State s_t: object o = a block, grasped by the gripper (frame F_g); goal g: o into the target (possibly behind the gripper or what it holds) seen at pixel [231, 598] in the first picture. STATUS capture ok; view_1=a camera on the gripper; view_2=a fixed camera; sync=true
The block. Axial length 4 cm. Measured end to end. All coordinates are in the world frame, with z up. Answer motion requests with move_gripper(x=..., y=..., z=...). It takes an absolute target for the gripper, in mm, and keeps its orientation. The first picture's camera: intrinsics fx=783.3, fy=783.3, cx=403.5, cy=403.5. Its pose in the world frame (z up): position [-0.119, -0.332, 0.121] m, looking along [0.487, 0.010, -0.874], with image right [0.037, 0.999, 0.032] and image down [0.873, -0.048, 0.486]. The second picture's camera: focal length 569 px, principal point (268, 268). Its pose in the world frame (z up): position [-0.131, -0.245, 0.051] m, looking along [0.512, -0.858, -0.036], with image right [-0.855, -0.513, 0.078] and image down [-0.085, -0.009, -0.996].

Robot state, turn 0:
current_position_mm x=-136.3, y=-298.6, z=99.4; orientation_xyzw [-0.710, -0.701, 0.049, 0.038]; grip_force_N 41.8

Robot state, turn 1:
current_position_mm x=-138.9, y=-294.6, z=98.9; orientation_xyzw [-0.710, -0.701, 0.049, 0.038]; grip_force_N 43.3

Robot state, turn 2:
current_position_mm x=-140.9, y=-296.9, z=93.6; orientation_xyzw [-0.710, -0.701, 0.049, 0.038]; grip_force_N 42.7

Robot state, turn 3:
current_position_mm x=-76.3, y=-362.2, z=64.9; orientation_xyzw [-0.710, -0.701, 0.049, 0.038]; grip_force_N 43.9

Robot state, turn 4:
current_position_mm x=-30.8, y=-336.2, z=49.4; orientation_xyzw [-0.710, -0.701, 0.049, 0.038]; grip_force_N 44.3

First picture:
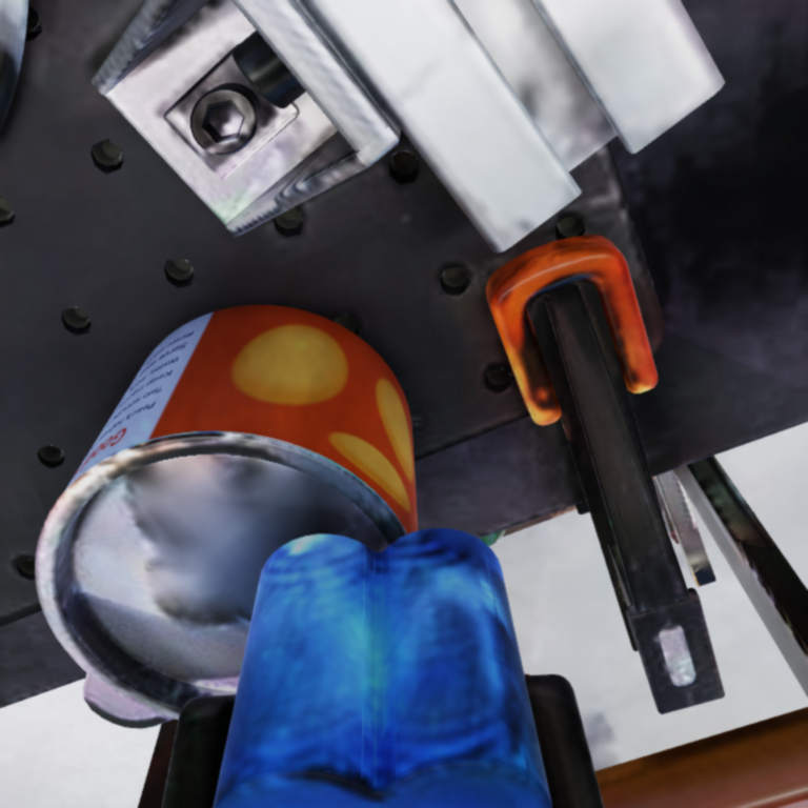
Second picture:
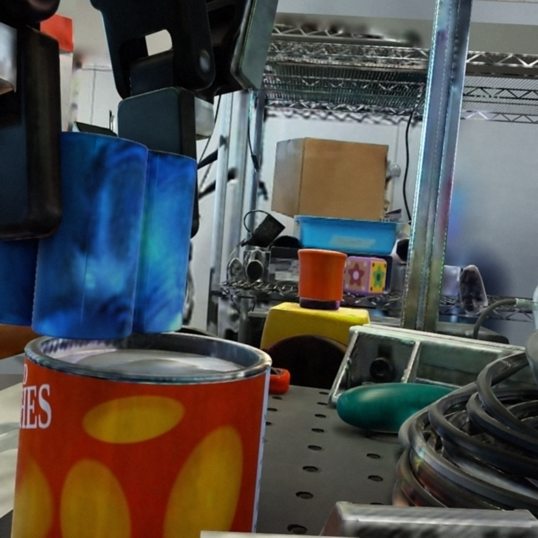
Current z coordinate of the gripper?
49.4
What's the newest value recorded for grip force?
44.3 N
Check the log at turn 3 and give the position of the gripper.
x=-76.3, y=-362.2, z=64.9
